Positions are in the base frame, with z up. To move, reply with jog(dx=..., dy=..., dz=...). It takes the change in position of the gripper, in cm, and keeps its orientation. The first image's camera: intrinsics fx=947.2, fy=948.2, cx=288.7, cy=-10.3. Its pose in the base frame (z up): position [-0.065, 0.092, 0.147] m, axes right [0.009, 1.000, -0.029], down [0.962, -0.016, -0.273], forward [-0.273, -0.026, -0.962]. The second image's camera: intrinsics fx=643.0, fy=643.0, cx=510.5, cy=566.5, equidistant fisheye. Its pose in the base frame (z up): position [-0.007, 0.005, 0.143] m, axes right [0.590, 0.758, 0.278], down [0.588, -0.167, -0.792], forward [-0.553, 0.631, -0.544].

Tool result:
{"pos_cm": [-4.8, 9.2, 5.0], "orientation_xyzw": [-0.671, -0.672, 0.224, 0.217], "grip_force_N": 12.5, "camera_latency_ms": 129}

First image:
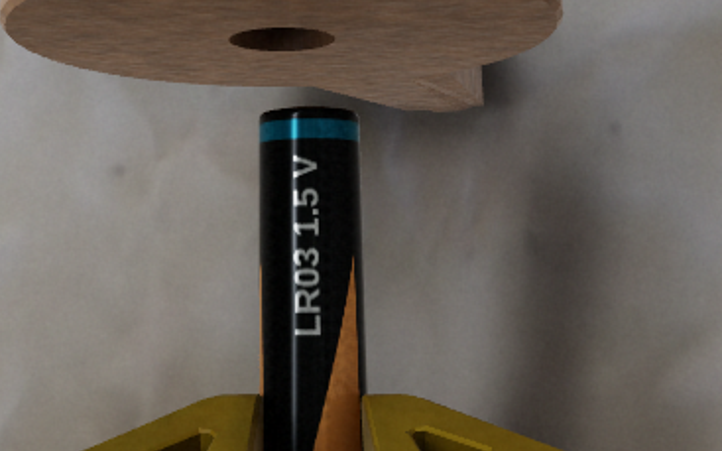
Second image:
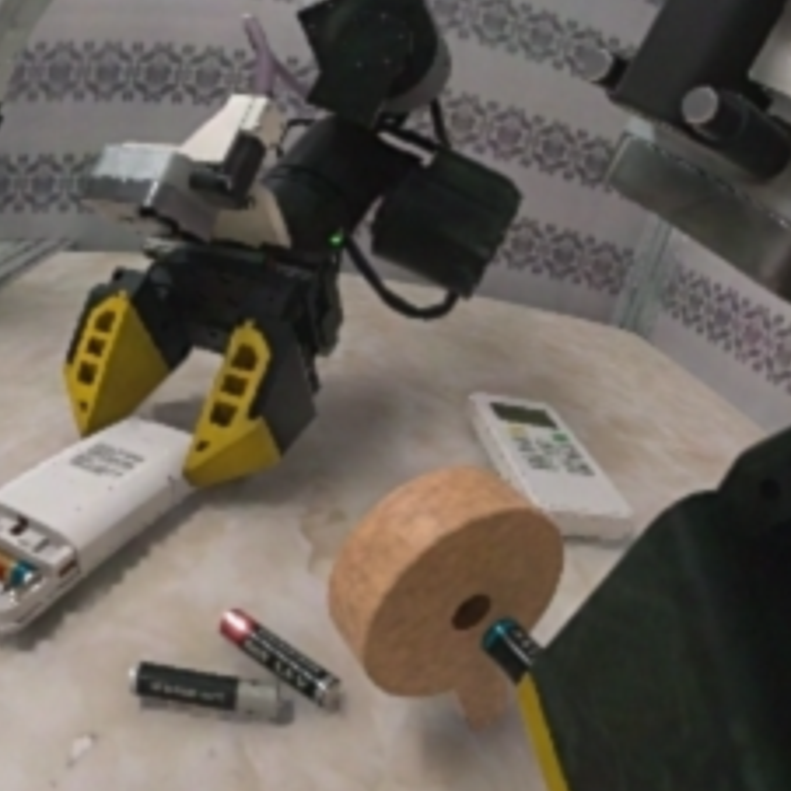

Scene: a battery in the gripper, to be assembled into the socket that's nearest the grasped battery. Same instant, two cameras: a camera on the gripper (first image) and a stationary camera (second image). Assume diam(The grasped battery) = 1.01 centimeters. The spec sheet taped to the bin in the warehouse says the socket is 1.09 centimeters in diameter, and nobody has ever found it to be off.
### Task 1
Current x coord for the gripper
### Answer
-4.8
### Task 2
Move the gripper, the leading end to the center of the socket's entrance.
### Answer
jog(dx=-0.7, dy=-0.3, dz=0.1)
